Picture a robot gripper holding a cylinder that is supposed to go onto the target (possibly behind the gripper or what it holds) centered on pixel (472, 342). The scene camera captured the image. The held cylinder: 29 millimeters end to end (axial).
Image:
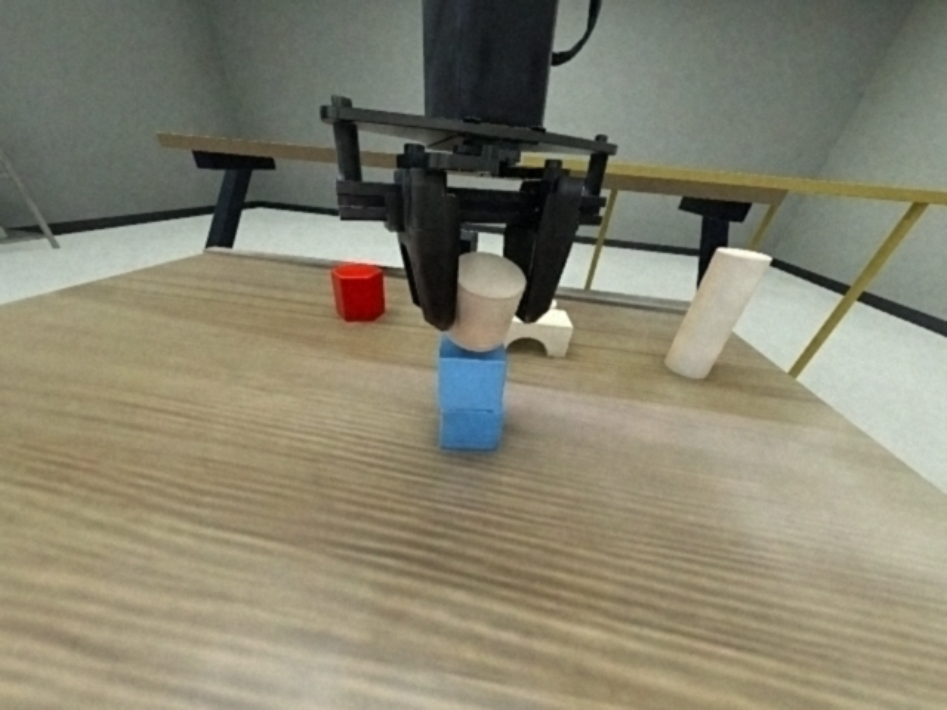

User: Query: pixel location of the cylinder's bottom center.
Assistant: (474, 327)
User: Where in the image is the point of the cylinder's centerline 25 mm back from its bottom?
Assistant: (487, 282)
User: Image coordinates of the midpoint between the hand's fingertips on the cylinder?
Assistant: (479, 318)
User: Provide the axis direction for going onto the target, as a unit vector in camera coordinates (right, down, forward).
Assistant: [-0.08, 0.85, 0.52]
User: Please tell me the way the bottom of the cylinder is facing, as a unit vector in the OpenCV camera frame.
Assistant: [-0.18, 0.64, 0.75]
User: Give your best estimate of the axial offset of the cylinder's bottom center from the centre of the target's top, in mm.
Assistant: 8 mm
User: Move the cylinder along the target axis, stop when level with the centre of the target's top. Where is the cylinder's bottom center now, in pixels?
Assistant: (473, 342)
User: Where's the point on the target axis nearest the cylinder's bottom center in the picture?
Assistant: (474, 327)
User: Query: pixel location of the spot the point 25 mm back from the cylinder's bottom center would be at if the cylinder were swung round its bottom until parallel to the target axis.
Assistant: (479, 272)
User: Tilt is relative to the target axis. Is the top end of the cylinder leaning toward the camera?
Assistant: Yes
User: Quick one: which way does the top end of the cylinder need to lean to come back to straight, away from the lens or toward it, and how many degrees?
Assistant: Away from the lens, 17°
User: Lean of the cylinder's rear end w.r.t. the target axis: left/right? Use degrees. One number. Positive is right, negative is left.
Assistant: 7
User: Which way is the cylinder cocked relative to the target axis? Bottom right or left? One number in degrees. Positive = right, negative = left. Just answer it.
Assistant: -7
